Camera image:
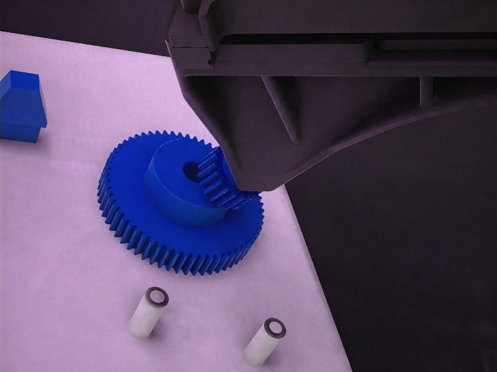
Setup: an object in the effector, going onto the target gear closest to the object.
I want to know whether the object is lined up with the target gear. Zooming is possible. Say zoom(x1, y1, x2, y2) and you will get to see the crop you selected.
zoom(110, 50, 370, 310)
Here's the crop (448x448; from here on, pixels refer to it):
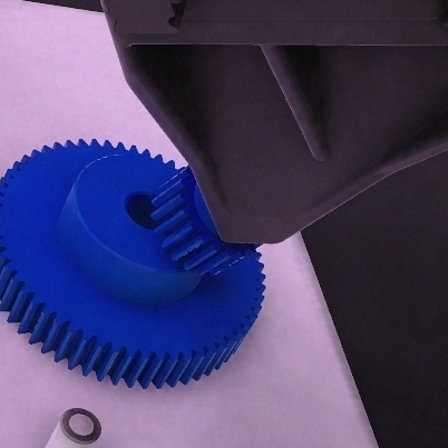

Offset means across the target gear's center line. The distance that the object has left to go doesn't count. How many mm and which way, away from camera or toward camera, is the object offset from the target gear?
3.4 mm toward the camera.

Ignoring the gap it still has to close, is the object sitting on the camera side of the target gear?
Yes

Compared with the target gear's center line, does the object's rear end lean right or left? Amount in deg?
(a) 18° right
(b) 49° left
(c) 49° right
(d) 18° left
a

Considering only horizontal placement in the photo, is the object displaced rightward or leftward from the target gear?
It's displaced rightward.

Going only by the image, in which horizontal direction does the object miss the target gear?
Rightward

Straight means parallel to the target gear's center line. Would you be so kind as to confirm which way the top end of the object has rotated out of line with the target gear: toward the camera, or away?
Toward
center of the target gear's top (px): [149, 210]
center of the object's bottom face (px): [195, 226]
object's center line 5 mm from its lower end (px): [209, 216]
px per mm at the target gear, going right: 4.8
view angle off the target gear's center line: 48°
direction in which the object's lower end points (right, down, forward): [-0.60, 0.38, 0.71]
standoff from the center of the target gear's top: 5.2 mm
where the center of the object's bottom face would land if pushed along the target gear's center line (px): [186, 242]
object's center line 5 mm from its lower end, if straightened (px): [204, 210]
